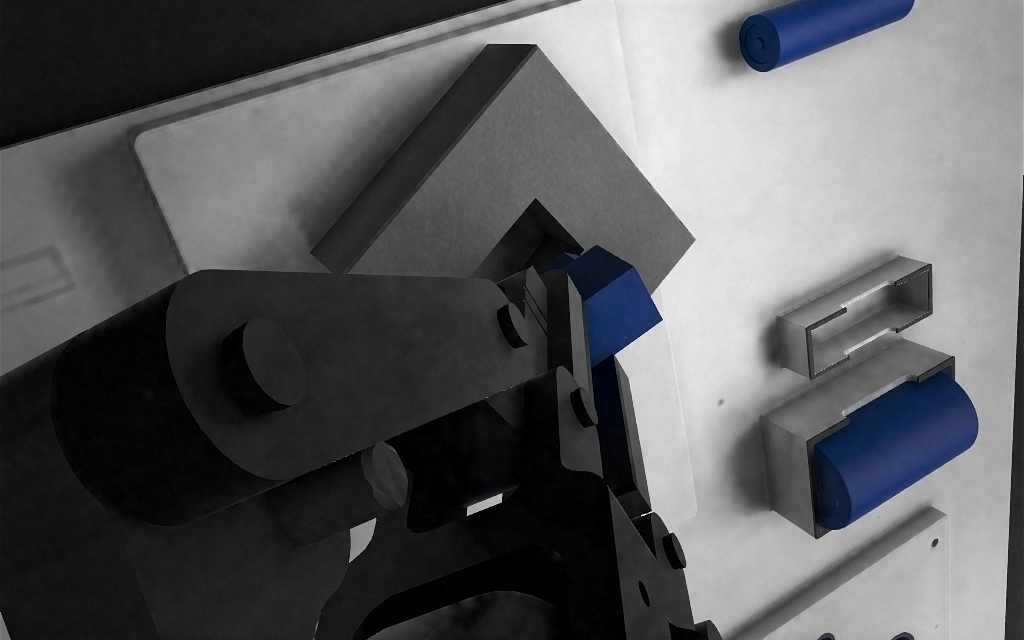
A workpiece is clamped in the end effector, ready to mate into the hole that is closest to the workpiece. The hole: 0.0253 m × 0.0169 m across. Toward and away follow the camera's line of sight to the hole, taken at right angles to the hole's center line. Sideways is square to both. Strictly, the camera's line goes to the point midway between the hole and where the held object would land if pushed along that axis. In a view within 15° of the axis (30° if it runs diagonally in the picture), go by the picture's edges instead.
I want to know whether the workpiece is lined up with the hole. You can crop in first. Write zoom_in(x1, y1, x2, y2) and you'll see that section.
zoom_in(410, 120, 700, 410)
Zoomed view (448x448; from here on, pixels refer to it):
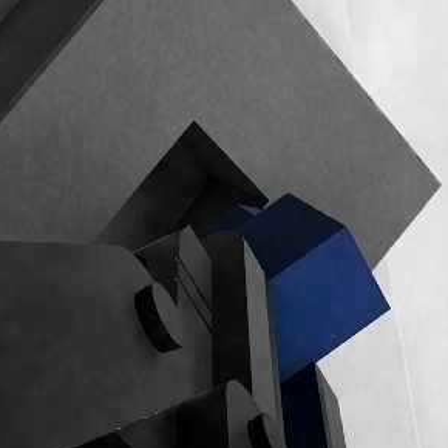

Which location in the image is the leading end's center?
[213, 255]

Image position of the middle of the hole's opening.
[172, 234]

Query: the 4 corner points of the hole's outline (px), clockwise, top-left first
[193, 119], [269, 200], [151, 344], [68, 271]

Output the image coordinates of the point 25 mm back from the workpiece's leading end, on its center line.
[292, 318]

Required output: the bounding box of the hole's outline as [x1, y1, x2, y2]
[68, 119, 269, 344]

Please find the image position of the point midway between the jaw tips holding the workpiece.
[206, 375]

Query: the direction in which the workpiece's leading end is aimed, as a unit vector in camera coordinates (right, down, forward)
[-0.32, -0.32, 0.89]

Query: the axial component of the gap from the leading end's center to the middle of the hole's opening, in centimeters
0.3 cm

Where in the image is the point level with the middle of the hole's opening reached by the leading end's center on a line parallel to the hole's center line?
[202, 250]

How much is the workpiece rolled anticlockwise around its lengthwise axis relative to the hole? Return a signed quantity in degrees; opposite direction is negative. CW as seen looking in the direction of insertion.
-14

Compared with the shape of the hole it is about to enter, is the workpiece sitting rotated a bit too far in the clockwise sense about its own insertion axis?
Yes

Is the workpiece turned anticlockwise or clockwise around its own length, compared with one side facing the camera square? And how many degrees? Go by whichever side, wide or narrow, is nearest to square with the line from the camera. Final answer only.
Clockwise, 18 deg

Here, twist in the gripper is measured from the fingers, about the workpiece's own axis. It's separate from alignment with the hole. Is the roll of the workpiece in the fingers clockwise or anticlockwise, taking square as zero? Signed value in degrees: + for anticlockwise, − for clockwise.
0

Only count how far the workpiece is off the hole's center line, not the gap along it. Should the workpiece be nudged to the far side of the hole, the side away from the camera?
No

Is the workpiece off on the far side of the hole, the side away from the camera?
Yes

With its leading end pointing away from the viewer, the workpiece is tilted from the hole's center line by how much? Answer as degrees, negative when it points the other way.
7

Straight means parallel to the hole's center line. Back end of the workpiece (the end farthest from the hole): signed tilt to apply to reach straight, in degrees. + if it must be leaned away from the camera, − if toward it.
7°

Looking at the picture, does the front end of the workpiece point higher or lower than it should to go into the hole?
higher

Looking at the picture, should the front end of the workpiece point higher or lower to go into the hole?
lower
